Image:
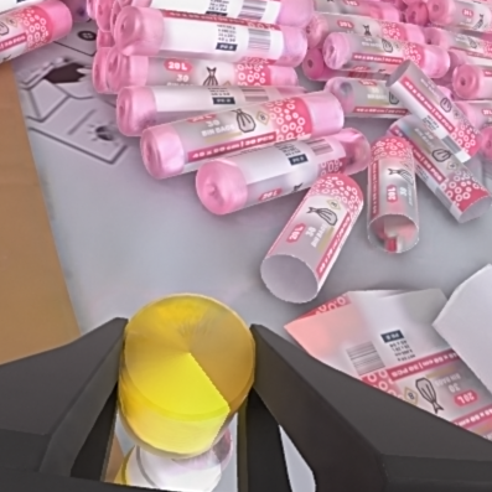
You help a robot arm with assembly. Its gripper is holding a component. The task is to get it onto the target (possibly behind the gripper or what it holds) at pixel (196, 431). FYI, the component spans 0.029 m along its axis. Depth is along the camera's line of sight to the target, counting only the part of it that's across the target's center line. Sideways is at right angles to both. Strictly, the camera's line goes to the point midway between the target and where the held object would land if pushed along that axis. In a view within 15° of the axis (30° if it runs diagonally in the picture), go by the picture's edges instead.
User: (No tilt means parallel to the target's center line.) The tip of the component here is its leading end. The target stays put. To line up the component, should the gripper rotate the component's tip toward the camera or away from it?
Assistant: Rotate the tip 13° toward the camera.

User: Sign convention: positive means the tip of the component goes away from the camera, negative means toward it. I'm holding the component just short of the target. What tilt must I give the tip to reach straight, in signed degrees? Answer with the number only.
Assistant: -13

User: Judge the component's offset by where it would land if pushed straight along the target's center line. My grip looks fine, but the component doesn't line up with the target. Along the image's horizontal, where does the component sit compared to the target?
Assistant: To the left of it.

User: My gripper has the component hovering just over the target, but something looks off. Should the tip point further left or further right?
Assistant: Further left.

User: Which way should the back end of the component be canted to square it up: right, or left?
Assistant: It should be canted right.
